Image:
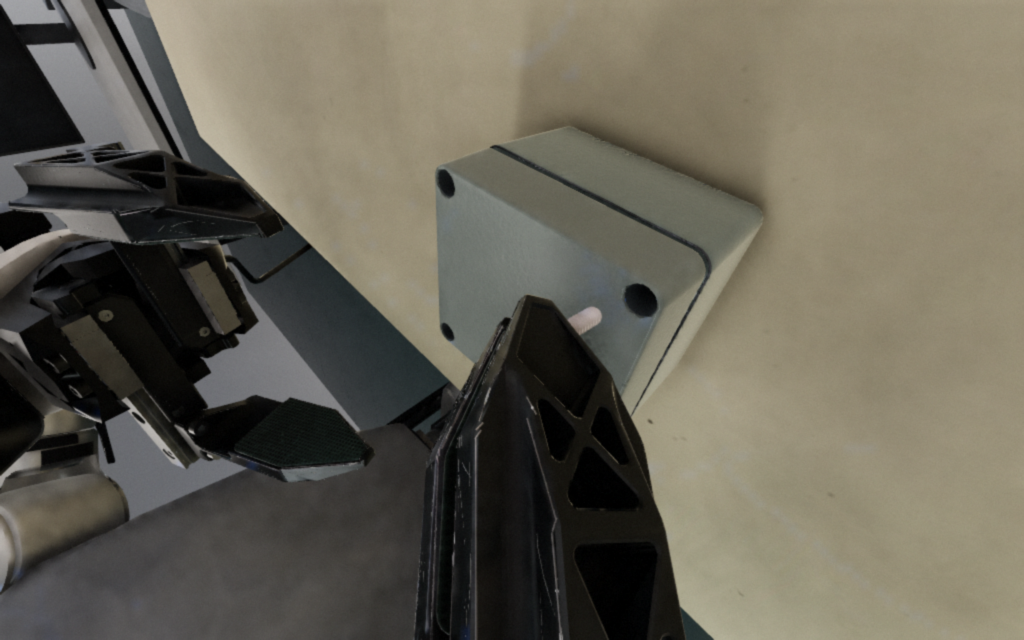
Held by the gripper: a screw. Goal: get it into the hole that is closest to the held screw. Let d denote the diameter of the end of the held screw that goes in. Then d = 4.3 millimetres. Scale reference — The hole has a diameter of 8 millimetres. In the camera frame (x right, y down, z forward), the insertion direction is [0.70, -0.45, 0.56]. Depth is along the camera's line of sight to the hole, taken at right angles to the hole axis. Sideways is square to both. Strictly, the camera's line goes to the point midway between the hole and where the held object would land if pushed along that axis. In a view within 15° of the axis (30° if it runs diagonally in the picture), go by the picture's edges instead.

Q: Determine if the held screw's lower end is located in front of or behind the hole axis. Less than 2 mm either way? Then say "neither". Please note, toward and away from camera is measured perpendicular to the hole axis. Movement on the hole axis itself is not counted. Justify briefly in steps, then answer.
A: Leading end at (595, 314), hole at (639, 301)
Gap along the axis ≈ 9.2 mm
Pushed straight in, it lands at (618, 296)
Its miss has a component of 12.8 px away from the viewer
Scale that way ≈ 3.43 px/mm
Offset = 12.8 / 3.43 = 3.7 mm
So: behind
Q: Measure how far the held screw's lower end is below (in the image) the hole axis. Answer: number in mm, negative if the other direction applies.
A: -3.6
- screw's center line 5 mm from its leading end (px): (580, 322)
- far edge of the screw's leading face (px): (590, 318)
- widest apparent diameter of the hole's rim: 38 px
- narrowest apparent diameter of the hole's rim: 29 px
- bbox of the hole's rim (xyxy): [623, 284, 656, 317]
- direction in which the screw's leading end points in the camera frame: [0.74, -0.38, 0.55]
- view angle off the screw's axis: 46°
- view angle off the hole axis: 40°
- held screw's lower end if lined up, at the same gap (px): (616, 319)
